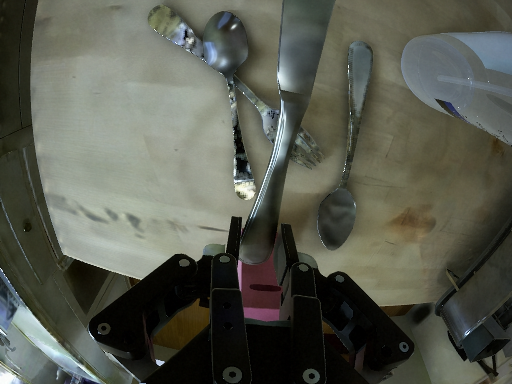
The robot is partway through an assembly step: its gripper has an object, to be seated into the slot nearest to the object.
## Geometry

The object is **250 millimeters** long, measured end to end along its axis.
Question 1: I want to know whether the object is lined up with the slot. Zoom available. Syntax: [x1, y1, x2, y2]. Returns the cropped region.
[130, 140, 320, 330]
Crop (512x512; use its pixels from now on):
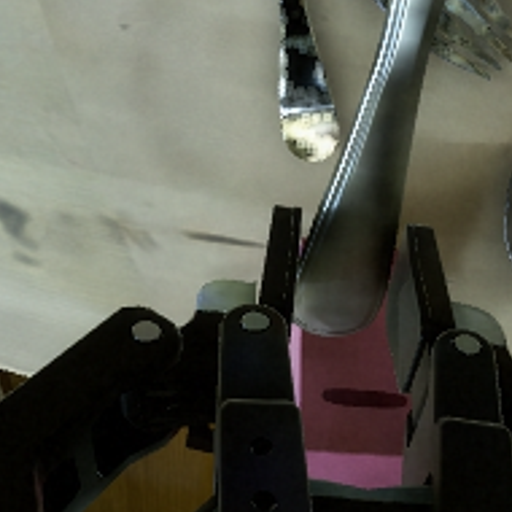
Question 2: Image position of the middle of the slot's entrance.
(365, 398)
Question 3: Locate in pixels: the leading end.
(327, 332)
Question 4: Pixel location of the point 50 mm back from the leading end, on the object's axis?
(360, 207)
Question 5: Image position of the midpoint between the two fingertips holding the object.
(345, 249)
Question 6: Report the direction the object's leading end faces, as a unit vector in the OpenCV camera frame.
[-0.16, 0.76, 0.63]
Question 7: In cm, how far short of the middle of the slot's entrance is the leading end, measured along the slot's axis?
2.22 cm
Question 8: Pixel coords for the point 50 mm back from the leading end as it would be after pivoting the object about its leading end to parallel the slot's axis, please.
(365, 182)
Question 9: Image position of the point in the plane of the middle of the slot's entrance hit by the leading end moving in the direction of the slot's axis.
(314, 381)
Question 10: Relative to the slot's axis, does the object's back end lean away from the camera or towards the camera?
towards
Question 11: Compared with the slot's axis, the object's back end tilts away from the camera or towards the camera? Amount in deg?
towards, 11 degrees
